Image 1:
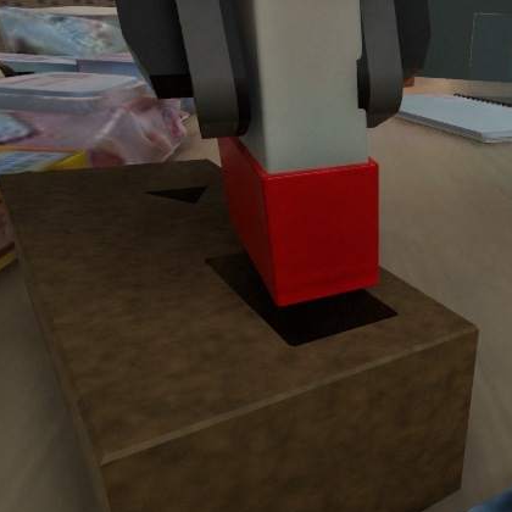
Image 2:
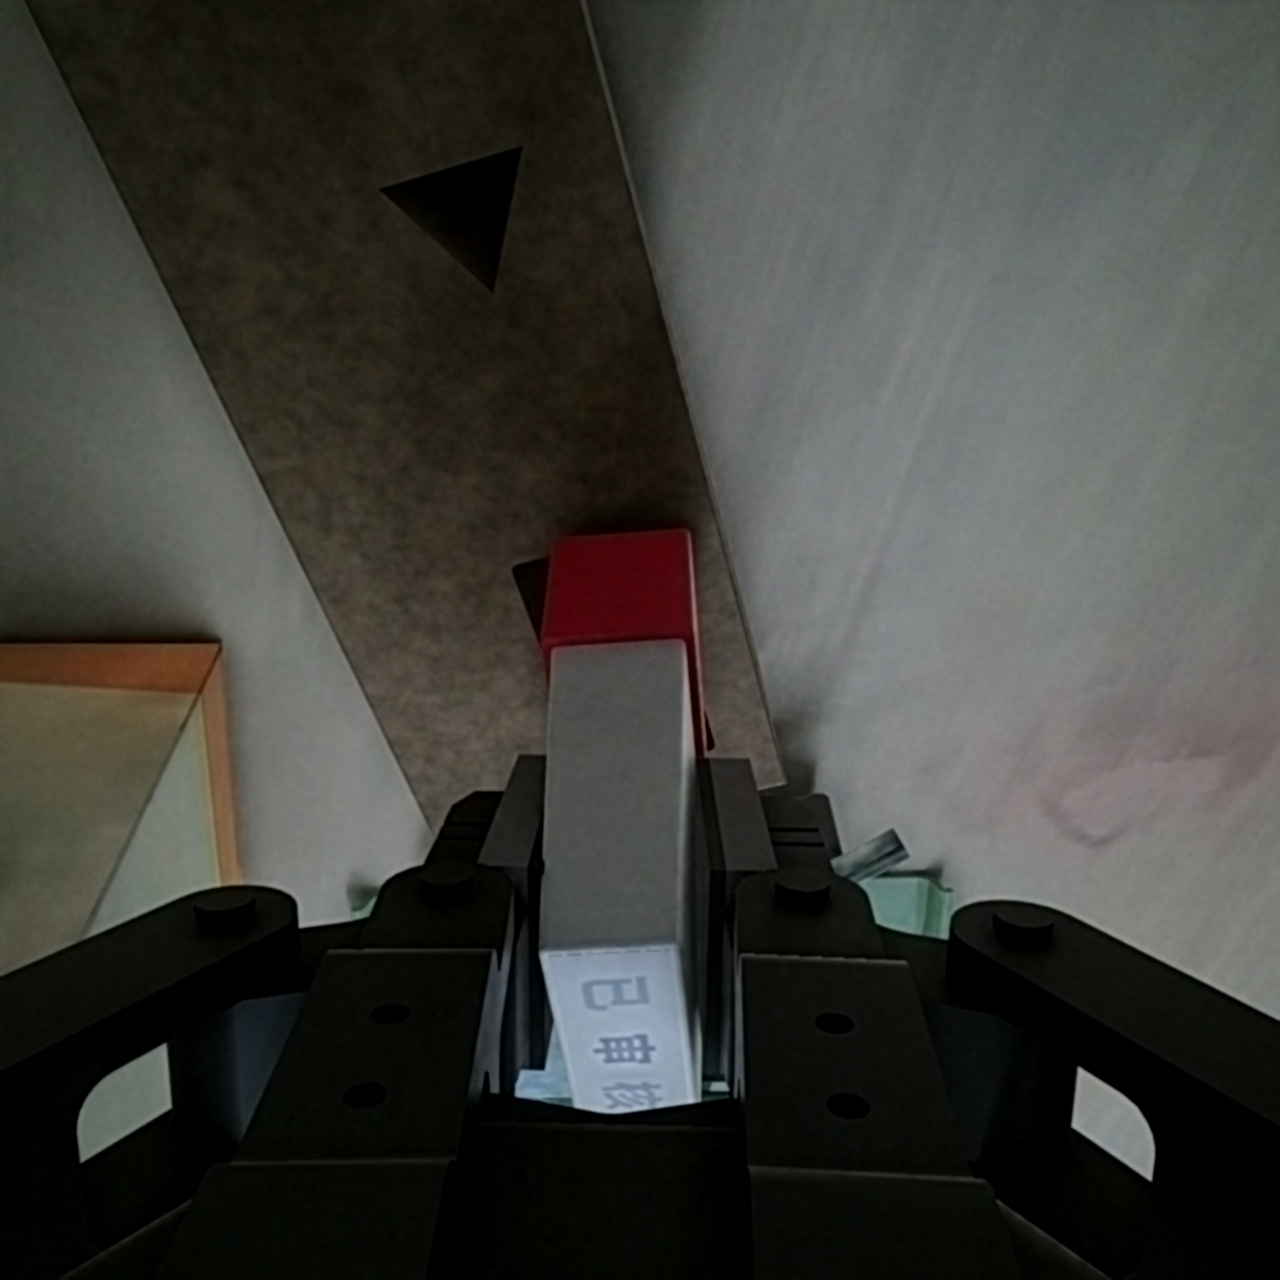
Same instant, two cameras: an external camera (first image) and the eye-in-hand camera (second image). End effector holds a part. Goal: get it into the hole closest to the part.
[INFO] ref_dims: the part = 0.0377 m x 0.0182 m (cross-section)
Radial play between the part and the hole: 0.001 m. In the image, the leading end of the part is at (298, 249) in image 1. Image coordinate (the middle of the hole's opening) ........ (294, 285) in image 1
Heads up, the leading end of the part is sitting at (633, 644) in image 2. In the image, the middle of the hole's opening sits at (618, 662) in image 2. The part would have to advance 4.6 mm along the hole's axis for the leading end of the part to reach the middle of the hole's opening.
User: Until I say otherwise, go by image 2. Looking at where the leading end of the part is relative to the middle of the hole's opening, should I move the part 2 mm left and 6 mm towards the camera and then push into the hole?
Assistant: Not yet. That move goes the wrong way. Tilt the part's back end 4° right and 5° towards the camera, pivoting on its leading end. Twist it 10° counterclockwise, as seen from its back end. Move the part 2 mm left and 6 mm away from the camera. Then push it straight in.

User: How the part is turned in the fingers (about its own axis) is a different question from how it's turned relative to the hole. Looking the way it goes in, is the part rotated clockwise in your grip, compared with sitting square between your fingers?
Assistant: No

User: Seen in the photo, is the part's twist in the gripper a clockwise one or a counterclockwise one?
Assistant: It's a counterclockwise twist.
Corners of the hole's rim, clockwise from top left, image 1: (202, 259), (296, 242), (400, 314), (291, 347)
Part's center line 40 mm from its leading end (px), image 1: (277, 19)
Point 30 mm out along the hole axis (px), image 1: (286, 118)
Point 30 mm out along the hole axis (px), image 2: (626, 796)
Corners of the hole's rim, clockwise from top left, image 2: (509, 566), (650, 529), (716, 749), (590, 779)
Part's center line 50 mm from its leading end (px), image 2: (628, 931)
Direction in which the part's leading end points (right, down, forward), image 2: [0.01, -0.62, 0.79]
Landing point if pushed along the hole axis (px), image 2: (632, 626)
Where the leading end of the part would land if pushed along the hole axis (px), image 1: (299, 271)
